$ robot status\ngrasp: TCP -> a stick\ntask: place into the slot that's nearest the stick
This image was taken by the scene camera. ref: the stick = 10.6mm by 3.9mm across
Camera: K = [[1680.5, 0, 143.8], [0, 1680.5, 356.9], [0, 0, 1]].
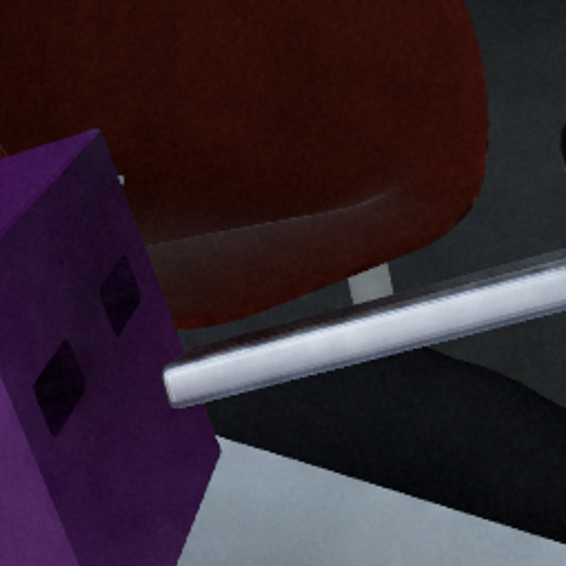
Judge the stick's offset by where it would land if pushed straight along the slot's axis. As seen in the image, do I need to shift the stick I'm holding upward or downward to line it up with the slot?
upward
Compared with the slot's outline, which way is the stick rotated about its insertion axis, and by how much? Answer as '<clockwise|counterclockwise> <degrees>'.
clockwise 13
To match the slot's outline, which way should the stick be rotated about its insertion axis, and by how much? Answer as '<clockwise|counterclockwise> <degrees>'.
counterclockwise 13
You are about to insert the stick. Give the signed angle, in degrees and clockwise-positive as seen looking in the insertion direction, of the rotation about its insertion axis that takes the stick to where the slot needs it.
-13°
